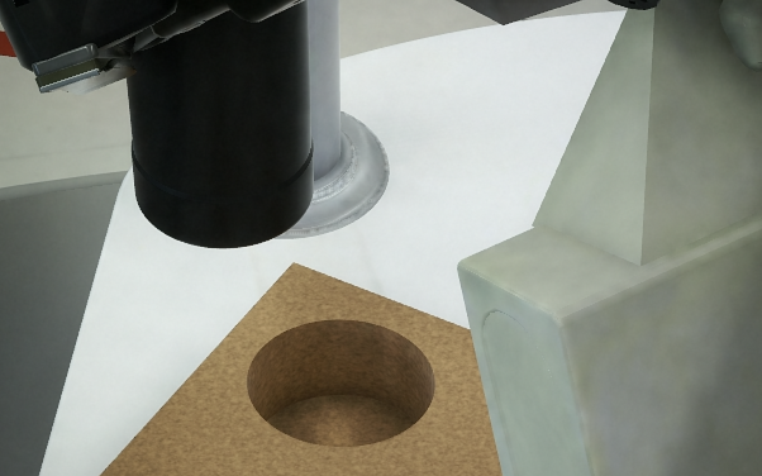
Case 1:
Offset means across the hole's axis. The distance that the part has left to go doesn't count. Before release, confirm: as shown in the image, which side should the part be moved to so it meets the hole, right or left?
Right

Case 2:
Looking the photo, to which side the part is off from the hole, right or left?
Left

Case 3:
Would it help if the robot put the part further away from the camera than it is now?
No

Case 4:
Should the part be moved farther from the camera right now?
No
